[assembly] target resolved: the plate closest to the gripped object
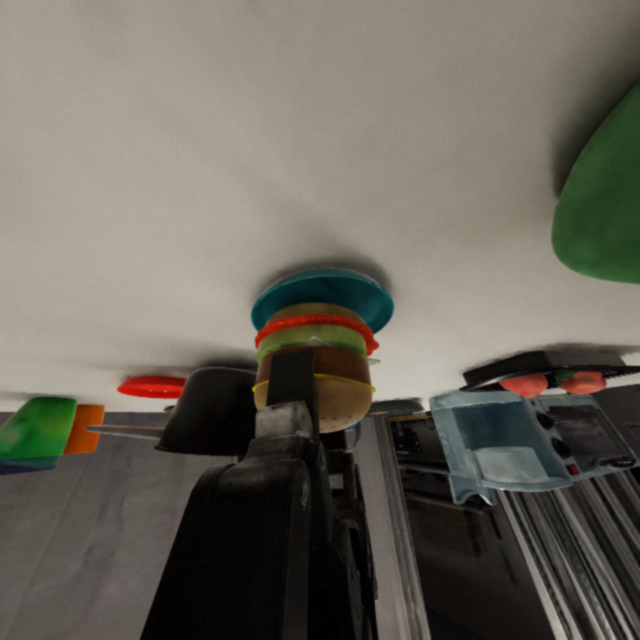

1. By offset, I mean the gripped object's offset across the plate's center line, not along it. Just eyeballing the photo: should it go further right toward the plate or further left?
It should go further right.
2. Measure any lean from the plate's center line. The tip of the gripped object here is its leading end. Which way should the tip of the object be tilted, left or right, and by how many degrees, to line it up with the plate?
Left, 5 degrees
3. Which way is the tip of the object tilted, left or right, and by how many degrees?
Right, 5 degrees
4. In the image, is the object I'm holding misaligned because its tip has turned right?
Yes
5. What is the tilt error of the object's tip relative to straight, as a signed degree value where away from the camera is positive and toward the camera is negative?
+2°
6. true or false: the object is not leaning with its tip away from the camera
false
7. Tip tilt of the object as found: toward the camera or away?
As found, the tip is tilted 2° away from the camera.
